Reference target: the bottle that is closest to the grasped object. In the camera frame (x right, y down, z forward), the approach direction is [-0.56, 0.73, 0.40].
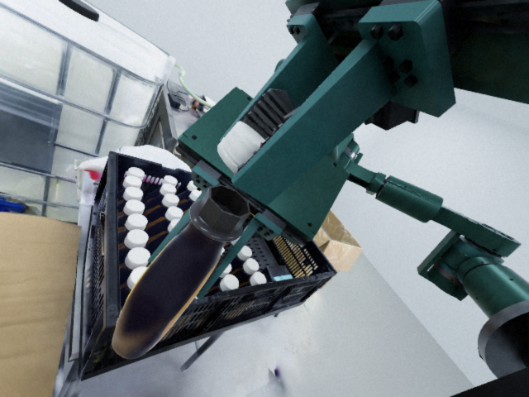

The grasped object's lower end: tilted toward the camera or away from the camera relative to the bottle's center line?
Toward

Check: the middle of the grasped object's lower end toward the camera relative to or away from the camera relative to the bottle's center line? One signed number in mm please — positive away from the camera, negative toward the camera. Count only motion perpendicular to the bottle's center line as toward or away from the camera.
-2.2

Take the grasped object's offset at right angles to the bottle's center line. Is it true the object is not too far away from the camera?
Yes

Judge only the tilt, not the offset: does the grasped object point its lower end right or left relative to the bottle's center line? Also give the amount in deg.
Left, 9°

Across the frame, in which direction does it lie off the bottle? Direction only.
left
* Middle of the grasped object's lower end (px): [242, 167]
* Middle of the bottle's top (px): [230, 200]
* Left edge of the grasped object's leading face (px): [218, 145]
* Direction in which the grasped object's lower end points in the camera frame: [-0.68, 0.66, 0.31]
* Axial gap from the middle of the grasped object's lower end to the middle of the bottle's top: 24.0 mm
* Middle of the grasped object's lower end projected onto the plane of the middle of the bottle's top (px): [223, 197]
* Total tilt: 10°
